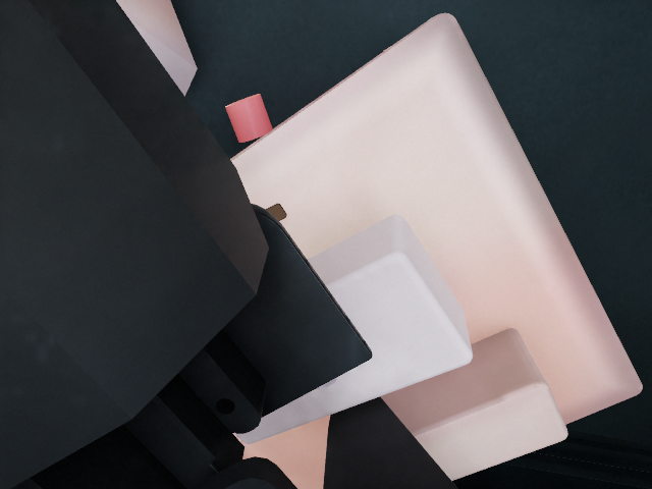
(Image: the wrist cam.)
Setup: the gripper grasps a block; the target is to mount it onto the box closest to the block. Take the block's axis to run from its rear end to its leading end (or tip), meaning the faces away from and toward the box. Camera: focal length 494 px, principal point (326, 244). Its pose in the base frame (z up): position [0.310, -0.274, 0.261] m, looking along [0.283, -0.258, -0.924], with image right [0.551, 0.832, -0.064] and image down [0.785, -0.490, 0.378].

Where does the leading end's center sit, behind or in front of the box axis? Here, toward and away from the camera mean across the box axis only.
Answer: in front

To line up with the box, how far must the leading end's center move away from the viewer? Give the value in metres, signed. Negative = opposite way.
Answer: +0.0174

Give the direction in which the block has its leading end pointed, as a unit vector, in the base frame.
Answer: [-0.11, 0.11, -0.99]

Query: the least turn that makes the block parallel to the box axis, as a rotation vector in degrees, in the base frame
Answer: [-7, -6, 0]

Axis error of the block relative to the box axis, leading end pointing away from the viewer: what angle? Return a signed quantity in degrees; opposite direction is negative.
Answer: -9

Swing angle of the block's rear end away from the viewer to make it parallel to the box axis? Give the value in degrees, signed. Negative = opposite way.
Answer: -9

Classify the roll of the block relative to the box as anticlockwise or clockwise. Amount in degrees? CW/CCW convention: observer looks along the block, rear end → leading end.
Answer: 0 degrees

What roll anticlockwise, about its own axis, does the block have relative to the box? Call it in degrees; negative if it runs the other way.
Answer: 0

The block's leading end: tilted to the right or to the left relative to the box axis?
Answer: right

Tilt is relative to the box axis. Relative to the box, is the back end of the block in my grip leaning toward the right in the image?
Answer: No

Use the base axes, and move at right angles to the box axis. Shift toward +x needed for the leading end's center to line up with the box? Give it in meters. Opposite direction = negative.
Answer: +0.0215

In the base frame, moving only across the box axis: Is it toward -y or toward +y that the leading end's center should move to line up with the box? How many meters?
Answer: 0.0002 m -y

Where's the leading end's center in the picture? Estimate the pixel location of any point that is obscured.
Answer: (320, 315)

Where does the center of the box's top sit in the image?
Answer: (357, 333)

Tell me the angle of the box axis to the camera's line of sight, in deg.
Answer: 32

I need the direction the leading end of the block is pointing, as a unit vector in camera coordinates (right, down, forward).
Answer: [0.10, -0.51, 0.85]

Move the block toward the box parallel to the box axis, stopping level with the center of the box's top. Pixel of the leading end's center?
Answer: (324, 287)
